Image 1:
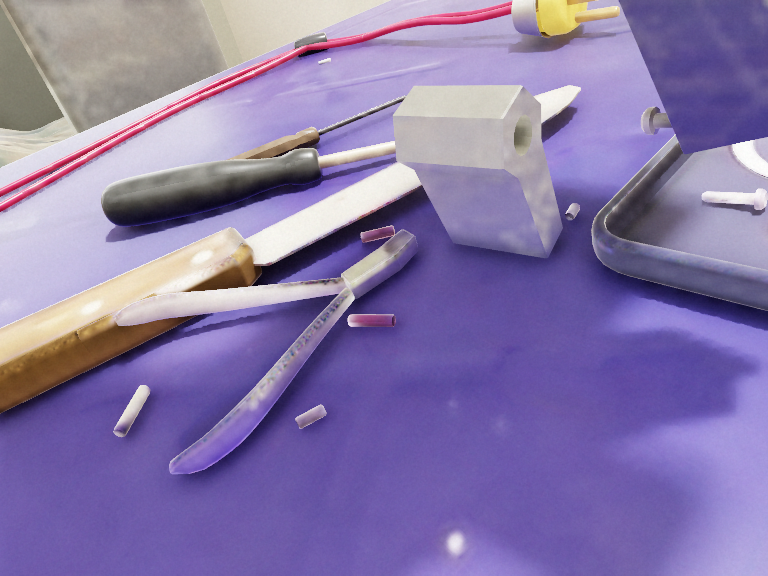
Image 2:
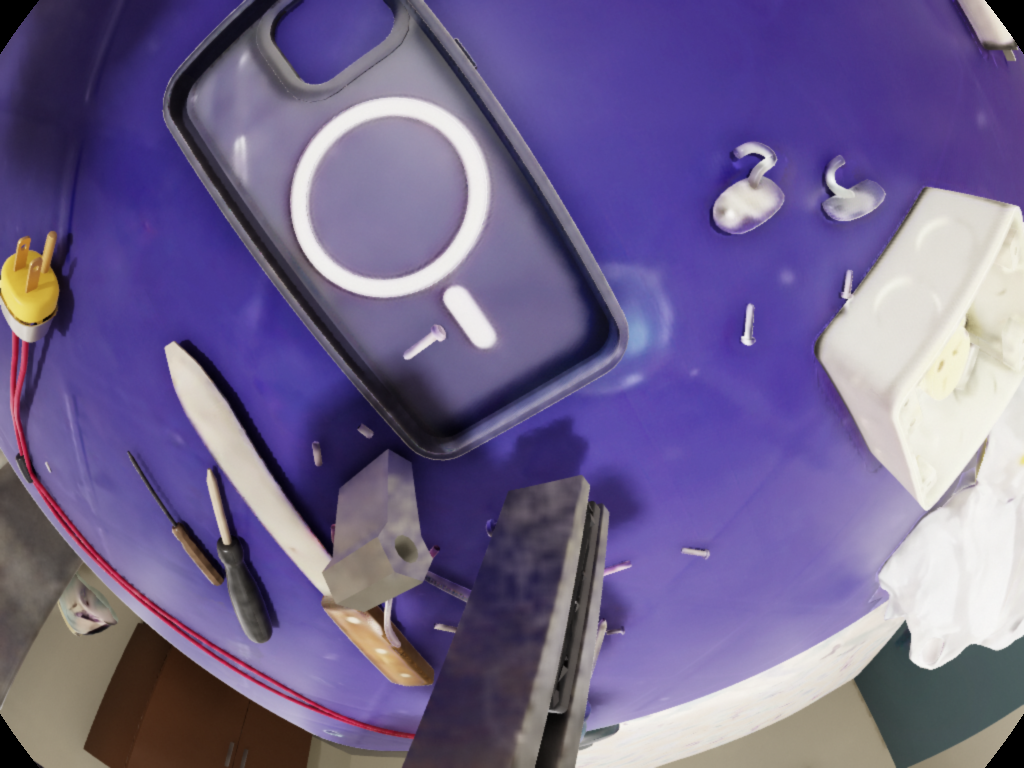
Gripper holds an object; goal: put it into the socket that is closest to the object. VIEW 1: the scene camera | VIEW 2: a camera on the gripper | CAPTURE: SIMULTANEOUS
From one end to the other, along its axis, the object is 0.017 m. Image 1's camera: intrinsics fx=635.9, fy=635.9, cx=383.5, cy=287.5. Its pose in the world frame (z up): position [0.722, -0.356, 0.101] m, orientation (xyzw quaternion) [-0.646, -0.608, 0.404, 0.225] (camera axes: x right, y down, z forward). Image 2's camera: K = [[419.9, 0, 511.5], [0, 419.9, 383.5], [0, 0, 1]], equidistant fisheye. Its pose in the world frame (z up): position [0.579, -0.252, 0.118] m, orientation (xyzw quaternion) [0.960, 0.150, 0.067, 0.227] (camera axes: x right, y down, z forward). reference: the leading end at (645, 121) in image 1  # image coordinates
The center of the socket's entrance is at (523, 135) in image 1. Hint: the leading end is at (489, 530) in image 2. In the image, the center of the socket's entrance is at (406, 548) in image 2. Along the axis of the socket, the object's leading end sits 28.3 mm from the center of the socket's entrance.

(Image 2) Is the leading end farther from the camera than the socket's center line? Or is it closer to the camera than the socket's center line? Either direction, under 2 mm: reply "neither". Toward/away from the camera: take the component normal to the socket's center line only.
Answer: closer
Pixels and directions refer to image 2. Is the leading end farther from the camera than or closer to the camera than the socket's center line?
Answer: closer
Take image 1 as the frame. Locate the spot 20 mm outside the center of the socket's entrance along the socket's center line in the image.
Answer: (611, 139)
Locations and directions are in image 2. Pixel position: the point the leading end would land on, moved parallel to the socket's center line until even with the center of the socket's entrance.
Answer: (415, 572)
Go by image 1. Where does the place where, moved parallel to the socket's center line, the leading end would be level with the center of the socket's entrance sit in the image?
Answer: (510, 117)
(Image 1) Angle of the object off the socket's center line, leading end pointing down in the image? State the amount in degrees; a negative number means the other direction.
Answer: 3.1
